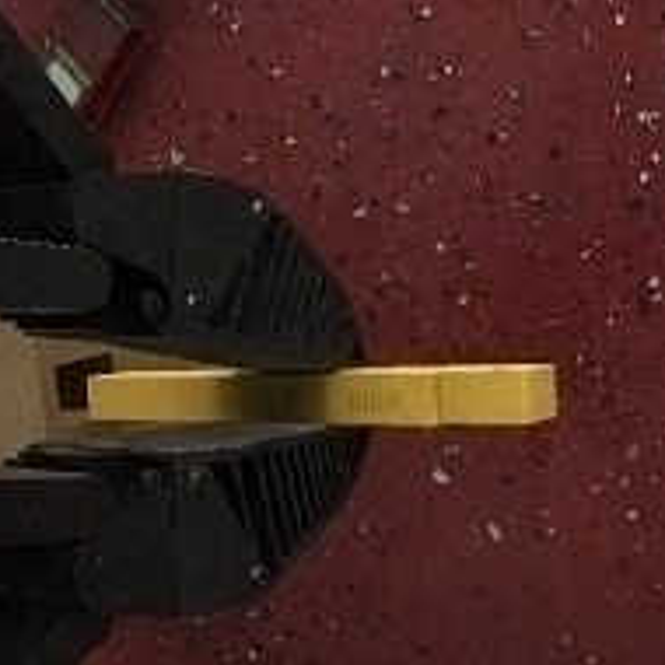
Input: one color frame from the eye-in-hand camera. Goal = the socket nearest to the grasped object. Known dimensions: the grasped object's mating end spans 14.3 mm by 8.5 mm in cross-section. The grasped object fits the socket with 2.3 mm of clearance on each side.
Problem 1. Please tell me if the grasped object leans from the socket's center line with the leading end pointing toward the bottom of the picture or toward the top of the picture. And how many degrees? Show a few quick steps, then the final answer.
Leading end at [110, 394]
50 mm back along its center line: [285, 394]
If it were straight, that would be at [300, 389]
The difference has a component of 4.5 px toward the bottom of the picture
At about 5.38 px/mm, that's 4.5 / 5.38 = 0.8 mm
Its tail end leans asin(0.8 / 50) = 1° that way, so its leading end points toward the top of the picture
Final answer: Up, 1°
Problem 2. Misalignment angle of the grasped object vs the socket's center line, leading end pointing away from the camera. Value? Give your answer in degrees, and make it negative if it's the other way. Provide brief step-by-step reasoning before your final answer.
Leading end at [110, 394]
50 mm back along its center line: [285, 394]
If it were straight, that would be at [300, 389]
The difference has a component of 14.0 px nearer to the camera
At about 2.86 px/mm, that's 14.0 / 2.86 = 4.9 mm
Its tail end leans asin(4.9 / 50) = 6° that way, so its leading end points further from the camera
Final answer: 6
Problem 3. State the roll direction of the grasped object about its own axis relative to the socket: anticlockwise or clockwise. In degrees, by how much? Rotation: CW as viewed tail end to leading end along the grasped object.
Clockwise, 5°
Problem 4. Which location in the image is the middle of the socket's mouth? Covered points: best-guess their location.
[87, 389]
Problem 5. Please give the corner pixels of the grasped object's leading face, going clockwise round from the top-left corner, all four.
[84, 378], [133, 371], [136, 410], [88, 418]
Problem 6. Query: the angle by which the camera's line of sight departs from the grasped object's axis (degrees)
41°
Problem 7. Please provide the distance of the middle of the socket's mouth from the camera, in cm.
23.0 cm
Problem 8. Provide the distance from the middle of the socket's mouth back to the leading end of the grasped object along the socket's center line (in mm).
7.5 mm
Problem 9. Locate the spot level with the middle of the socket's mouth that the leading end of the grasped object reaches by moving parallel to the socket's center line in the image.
[87, 395]
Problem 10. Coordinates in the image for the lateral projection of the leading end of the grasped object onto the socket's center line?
[111, 388]
